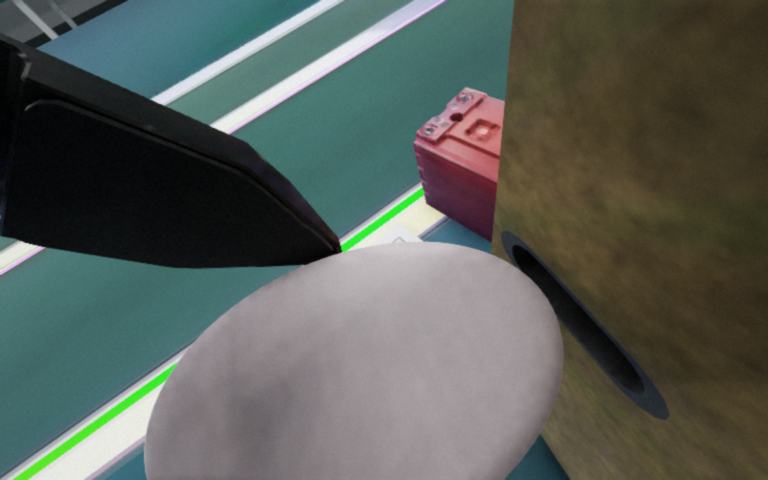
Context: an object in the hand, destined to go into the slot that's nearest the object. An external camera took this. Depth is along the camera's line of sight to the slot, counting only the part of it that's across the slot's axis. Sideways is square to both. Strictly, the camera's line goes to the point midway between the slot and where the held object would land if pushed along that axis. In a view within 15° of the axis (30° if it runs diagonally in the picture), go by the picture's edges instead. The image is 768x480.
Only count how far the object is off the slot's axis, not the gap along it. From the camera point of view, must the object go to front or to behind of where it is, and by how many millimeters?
To behind, 11.1 mm
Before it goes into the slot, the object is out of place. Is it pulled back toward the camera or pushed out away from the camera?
Pulled back
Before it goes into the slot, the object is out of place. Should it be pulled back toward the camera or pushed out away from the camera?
Pushed out
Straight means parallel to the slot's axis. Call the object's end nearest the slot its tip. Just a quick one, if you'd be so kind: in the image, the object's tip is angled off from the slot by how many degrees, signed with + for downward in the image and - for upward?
+9°
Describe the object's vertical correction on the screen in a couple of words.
Move it down
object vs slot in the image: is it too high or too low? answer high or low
high
